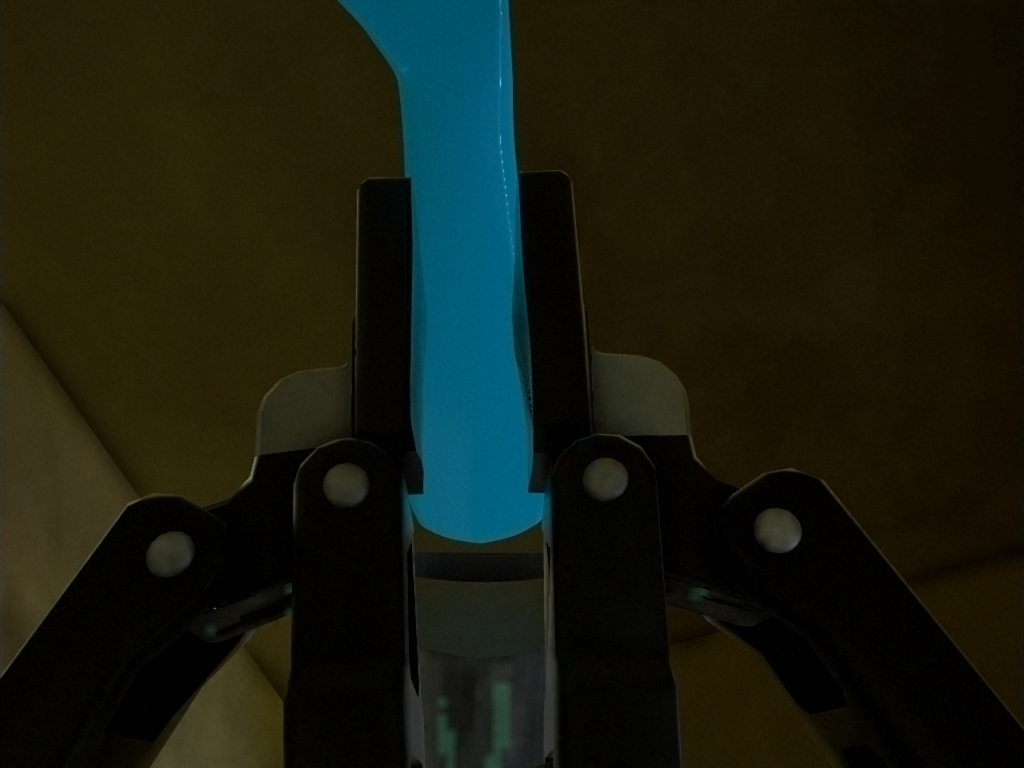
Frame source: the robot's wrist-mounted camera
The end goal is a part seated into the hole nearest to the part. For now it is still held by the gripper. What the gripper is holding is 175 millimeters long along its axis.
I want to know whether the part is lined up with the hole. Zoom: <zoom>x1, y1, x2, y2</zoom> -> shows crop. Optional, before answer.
<zoom>130, 110, 740, 720</zoom>
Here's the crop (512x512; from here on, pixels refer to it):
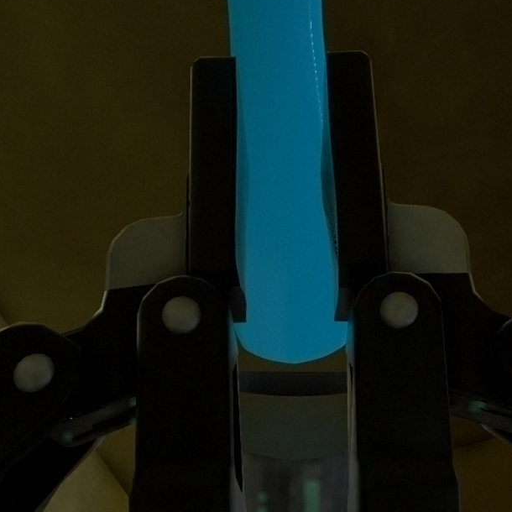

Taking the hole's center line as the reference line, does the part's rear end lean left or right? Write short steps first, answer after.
Leading end at (295, 356)
50 mm back along its center line: (284, 183)
If it were straight, that would be at (300, 158)
The difference has a component of 14.8 px left
At about 5.29 px/mm, that's 14.8 / 5.29 = 2.8 mm
Its rear end leans asin(2.8 / 50) = 3° that way, so its leading end points right
Final answer: left

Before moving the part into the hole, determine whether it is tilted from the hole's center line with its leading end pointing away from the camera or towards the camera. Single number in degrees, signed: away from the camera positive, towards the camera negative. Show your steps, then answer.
If it were straight, the part would be seen about 49° from end-on
It's seen about 39° from end-on
Its rear end leans 49 - 39 = 10° towards the camera, so its leading end points away from the camera
Final answer: 10

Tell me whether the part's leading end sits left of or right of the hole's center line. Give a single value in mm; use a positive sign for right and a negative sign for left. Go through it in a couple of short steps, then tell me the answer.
Leading end at (295, 356), hole at (295, 383)
Gap along the axis ≈ 8.7 mm
Pushed straight in, it lands at (294, 385)
Its miss has a component of 0.9 px left
Scale that way ≈ 4.35 px/mm
Offset = 0.9 / 4.35 = 0.2 mm
Final answer: -0.2
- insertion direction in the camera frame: [-0.04, 0.84, 0.54]
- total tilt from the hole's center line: 10 degrees
